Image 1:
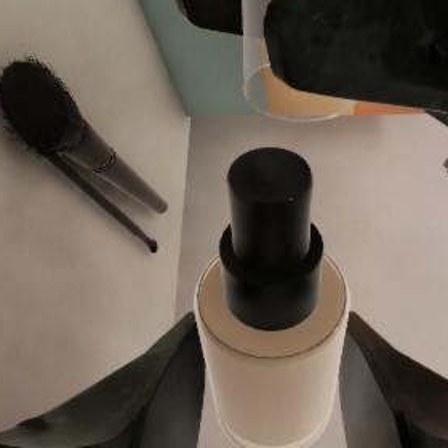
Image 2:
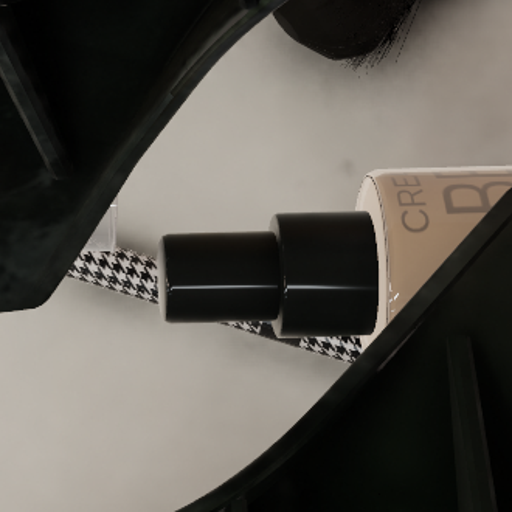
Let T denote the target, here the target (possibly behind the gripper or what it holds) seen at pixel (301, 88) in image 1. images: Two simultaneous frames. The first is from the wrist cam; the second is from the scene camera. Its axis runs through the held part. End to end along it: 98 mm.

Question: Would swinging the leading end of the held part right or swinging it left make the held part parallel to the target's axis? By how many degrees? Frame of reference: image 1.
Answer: 0 degrees

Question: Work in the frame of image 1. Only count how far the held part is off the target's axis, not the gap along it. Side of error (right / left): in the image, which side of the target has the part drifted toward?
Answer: Left

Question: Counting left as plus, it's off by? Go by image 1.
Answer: 5.8 mm

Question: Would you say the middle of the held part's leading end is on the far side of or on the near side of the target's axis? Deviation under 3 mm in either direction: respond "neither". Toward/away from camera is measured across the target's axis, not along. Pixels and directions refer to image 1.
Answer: near side

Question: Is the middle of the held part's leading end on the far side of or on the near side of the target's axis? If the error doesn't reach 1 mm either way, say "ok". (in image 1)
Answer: near side

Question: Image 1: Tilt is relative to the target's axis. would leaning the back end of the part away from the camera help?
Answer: no

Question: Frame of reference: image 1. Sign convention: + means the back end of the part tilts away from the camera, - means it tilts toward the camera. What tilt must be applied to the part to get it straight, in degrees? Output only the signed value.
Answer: -2

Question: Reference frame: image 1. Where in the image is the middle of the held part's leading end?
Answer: [269, 171]

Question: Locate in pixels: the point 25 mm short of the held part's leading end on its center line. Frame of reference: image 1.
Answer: [271, 256]

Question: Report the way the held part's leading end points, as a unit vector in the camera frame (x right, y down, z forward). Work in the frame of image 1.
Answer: [0.02, -0.68, -0.73]

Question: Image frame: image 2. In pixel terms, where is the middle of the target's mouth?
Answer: [113, 190]

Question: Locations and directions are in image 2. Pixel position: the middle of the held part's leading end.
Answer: [160, 278]

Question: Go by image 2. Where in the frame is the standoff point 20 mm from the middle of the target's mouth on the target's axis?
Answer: [225, 191]

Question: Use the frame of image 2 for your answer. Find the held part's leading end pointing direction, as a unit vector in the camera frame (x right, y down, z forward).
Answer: [-1.00, 0.03, -0.05]

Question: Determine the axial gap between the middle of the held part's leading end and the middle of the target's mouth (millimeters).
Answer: 8.6

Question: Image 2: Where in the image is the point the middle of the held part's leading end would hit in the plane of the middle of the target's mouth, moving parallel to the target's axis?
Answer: [112, 278]

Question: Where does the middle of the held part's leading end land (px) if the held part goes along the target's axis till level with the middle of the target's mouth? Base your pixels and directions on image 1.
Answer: [269, 133]

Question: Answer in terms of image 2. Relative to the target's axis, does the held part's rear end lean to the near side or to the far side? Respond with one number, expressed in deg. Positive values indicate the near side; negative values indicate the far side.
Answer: -1
